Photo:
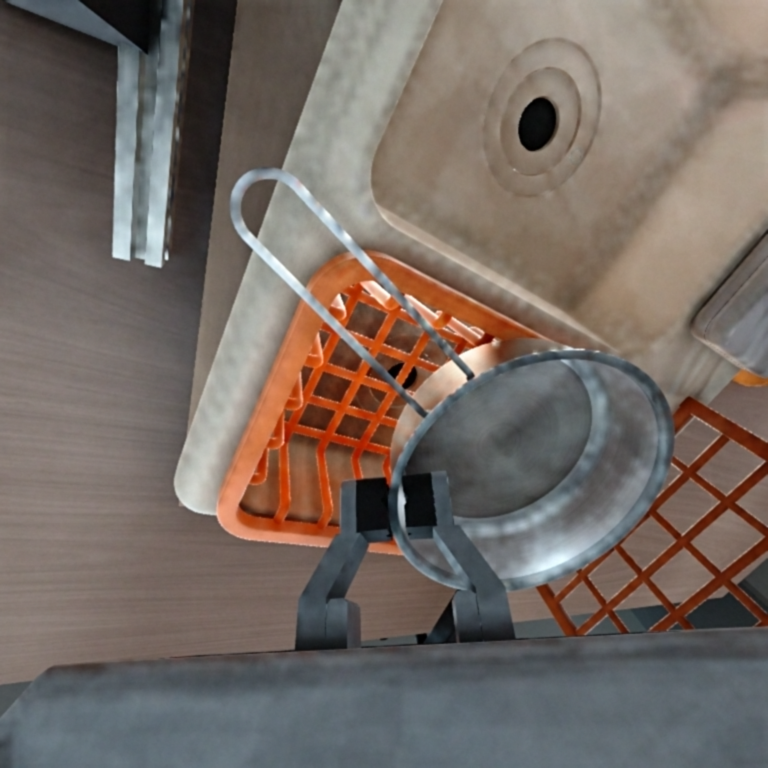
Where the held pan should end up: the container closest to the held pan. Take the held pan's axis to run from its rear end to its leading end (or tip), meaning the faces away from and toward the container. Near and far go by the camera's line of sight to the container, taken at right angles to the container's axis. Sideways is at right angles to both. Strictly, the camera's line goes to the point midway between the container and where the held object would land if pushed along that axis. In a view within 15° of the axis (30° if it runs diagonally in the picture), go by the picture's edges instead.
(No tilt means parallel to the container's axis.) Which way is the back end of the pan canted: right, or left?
It's canted left.
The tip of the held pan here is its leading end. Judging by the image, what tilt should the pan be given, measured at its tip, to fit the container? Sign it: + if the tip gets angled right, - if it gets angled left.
-2°
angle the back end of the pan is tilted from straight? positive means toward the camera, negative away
+9°
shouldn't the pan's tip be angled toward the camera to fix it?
yes
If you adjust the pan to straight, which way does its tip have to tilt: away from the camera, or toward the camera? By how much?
Toward the camera, 9 degrees
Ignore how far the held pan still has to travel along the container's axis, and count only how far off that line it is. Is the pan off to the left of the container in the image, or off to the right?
It's off to the right.
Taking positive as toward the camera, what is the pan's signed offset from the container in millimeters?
+2.3 mm
